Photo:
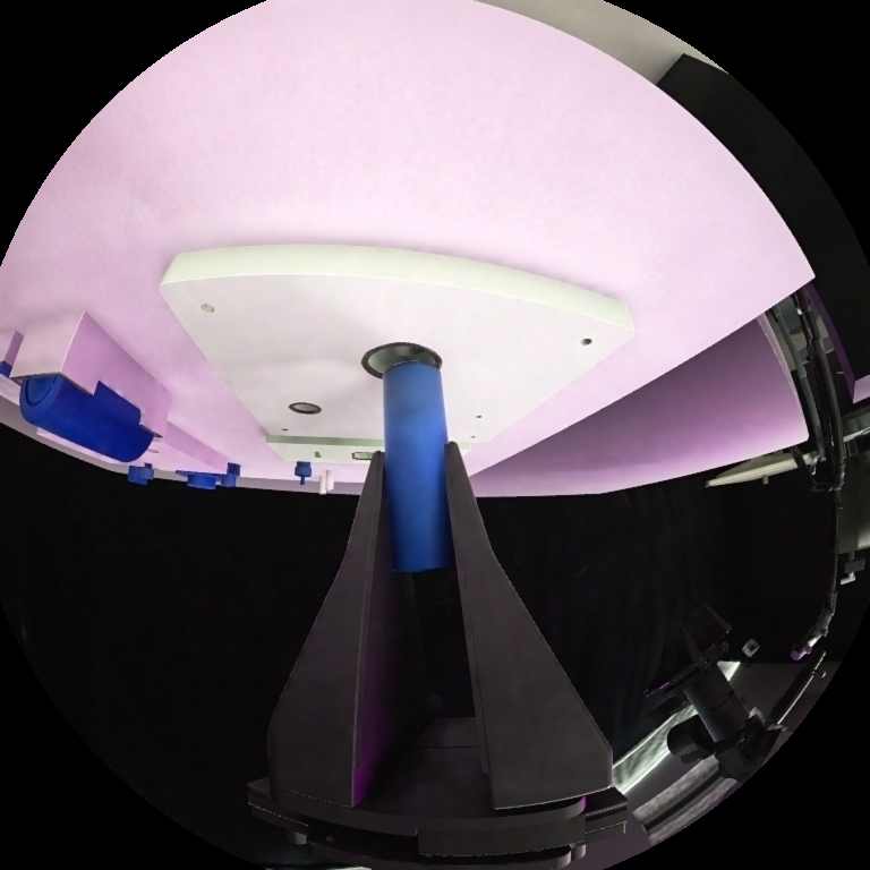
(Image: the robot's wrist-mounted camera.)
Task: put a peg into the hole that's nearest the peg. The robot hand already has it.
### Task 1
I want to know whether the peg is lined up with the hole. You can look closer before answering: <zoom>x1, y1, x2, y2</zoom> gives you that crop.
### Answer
<zoom>240, 290, 530, 580</zoom>
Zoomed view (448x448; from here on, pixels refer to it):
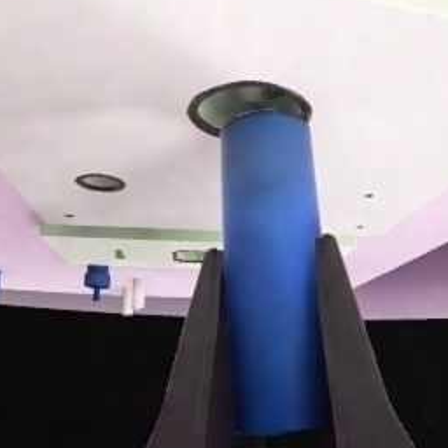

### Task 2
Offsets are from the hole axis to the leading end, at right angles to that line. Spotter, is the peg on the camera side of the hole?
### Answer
No
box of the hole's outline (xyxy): [198, 87, 301, 137]

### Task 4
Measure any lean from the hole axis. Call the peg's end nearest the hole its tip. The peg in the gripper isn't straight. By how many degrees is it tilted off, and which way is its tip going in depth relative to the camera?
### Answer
3.9°, tip away from the camera

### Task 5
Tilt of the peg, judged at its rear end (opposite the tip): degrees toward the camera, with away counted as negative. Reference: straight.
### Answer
3.9°
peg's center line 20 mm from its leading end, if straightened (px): [265, 242]

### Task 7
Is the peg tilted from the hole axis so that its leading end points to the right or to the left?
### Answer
left

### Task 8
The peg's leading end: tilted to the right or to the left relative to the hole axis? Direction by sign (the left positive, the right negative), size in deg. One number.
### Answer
3.2
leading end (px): [265, 132]
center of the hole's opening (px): [249, 114]
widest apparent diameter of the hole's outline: 103 px
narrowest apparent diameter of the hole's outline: 49 px

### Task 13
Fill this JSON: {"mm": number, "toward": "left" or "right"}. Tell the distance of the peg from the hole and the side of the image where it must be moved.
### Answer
{"mm": 3, "toward": "left"}

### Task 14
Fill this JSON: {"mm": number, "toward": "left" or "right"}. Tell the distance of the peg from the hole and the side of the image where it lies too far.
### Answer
{"mm": 3, "toward": "right"}
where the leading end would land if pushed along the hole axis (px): [265, 119]
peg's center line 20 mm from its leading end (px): [272, 240]
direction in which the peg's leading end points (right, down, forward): [-0.09, -0.94, 0.34]
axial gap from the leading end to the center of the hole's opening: 0.003 m
